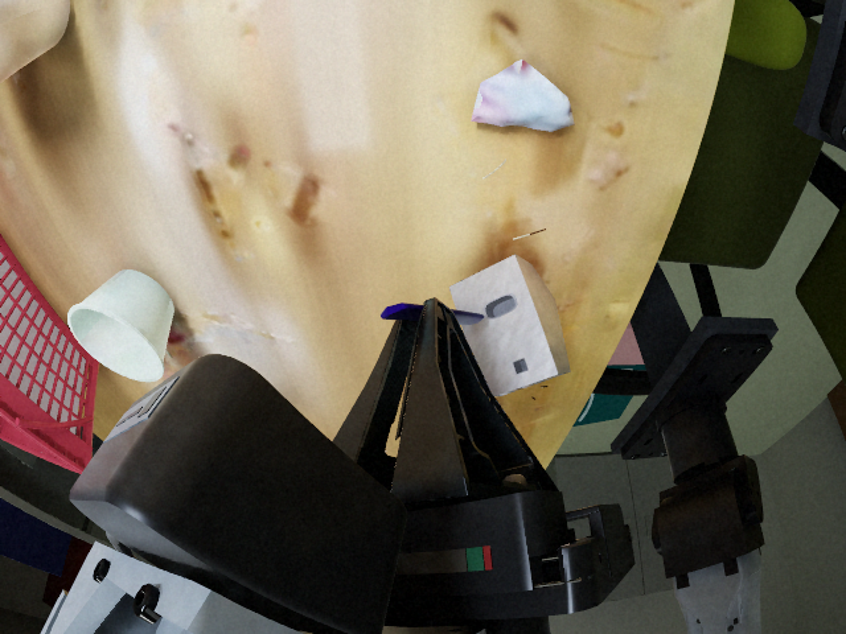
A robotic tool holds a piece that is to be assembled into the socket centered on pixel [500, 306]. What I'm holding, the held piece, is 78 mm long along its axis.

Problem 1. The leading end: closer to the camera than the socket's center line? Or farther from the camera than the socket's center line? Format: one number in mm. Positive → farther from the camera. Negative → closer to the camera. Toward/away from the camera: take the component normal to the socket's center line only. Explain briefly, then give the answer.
Leading end at [477, 320], socket at [500, 306]
Gap along the axis ≈ 6.1 mm
Pushed straight in, it lands at [482, 320]
Its miss has a component of 14.5 px farther from the camera
Scale that way ≈ 1.78 px/mm
Offset = 14.5 / 1.78 = 8.1 mm
Answer: 8.1
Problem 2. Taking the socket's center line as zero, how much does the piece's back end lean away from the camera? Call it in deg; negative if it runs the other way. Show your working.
If it were straight, the piece would be seen about 26° from end-on
It's seen about 22° from end-on
Its back end leans 26 - 22 = 4° closer to the camera, so its leading end points farther from the camera
Answer: -4
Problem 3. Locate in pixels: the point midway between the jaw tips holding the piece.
[422, 316]
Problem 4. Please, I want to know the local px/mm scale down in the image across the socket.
2.0
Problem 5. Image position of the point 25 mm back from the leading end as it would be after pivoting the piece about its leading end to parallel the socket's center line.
[453, 316]
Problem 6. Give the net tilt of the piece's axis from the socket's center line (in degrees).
4
